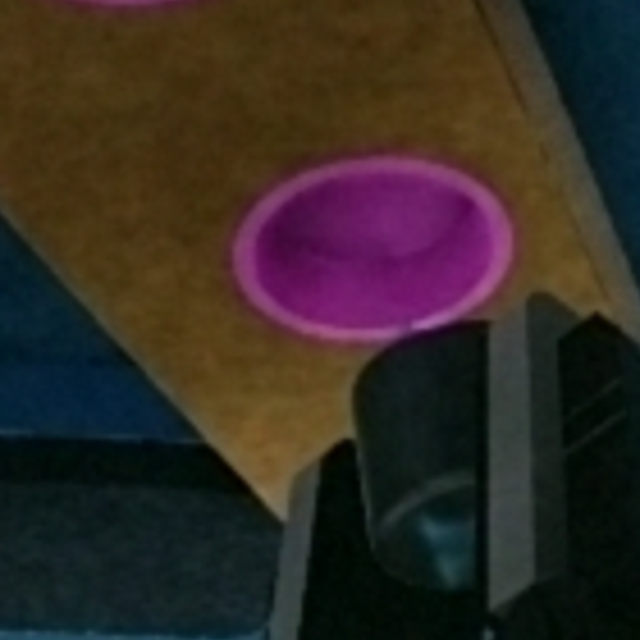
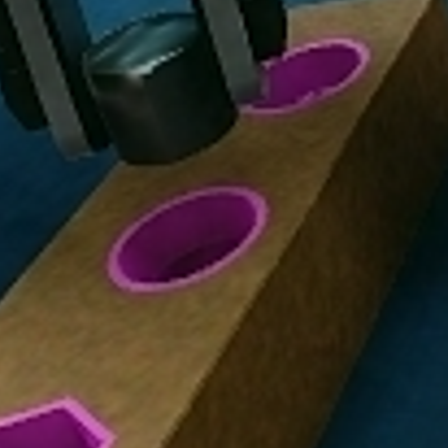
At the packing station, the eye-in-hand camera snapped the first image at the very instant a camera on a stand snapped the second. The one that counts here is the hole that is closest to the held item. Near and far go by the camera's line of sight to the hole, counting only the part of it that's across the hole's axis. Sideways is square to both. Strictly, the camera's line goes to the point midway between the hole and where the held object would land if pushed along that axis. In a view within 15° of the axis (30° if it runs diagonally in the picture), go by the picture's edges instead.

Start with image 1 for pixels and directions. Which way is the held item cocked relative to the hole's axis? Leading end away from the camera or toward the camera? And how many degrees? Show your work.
If it were straight, the held item would be seen about 55° from end-on
It's seen about 54° from end-on
Its back end leans 55 - 54 = 1° toward the camera, so its leading end points away from the camera
Answer: 1° away
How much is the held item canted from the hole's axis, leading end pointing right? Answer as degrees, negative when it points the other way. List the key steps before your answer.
Leading end at [457, 388]
10 mm back along its center line: [473, 468]
If it were straight, that would be at [467, 470]
The difference has a component of 5.6 px right
At about 10.04 px/mm, that's 5.6 / 10.04 = 0.6 mm
Its back end leans asin(0.6 / 10) = 3° that way, so its leading end points left
Answer: -3
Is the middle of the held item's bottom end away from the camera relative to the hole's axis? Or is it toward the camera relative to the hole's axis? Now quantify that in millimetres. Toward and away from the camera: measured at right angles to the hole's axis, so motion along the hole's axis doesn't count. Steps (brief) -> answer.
Image 1: leading end at [457, 388], hole at [373, 255]
Image 2: leading end at [177, 131], hole at [186, 236]
Let g be the gap along the axis, d the offset away from image 1's camera, and s the offset to the right in image 1
s ≈ 7.3 mm
In image 1 it looks 14.5 mm out along the axis: 0.76 g + 0.65 d - 0.02 s = 14.5
In image 2 it looks 17.0 mm out along the axis: 0.88 g - 0.26 d - 0.4 s = 17.0
Solving: g = 21.8 mm, d = -2.9 mm
Answer: 2.9 mm toward
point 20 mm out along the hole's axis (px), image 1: [387, 399]
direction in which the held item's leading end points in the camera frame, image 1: [-0.13, -0.82, 0.56]
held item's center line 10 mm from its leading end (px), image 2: [157, 81]
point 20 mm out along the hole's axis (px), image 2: [142, 145]
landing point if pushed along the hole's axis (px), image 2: [223, 232]
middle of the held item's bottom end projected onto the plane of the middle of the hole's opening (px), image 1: [436, 231]
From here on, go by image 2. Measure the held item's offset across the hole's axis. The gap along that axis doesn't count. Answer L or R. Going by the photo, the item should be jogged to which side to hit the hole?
L
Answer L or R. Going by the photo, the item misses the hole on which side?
R
